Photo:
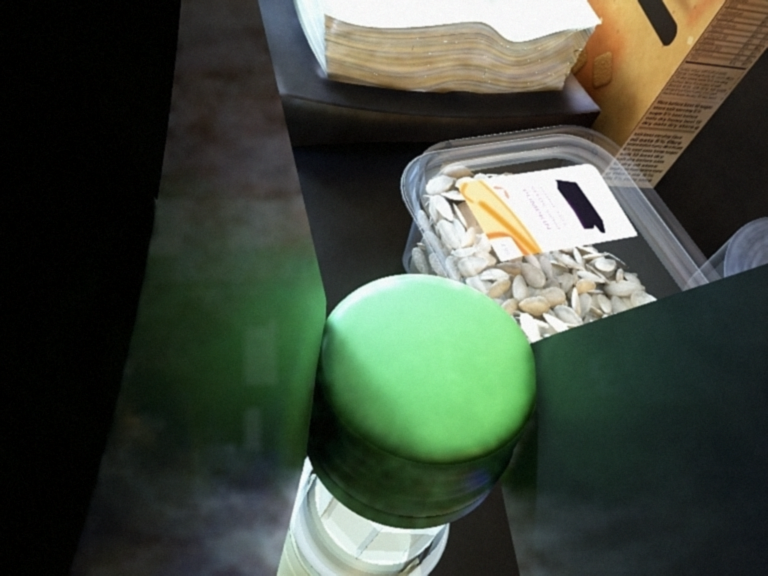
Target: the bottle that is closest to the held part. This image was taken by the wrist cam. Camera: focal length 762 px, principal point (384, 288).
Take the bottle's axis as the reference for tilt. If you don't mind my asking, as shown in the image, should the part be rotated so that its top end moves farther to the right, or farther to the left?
Its top end should move 7° farther to the right.

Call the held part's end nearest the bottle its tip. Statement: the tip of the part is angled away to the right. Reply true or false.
true

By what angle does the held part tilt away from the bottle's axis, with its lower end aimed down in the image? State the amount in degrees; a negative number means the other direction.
2

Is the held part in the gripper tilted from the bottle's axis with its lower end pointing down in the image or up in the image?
Down

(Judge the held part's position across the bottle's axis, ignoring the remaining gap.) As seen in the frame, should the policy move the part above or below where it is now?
Above
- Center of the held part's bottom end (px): (405, 429)
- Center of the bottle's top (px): (404, 464)
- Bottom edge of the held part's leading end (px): (407, 529)
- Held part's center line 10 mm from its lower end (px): (419, 389)
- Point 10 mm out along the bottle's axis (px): (426, 435)
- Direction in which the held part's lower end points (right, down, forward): [-0.14, 0.61, 0.78]
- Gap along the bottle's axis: 13.2 mm
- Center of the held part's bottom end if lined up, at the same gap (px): (434, 425)
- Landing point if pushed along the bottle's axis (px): (377, 469)
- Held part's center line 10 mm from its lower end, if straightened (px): (430, 393)
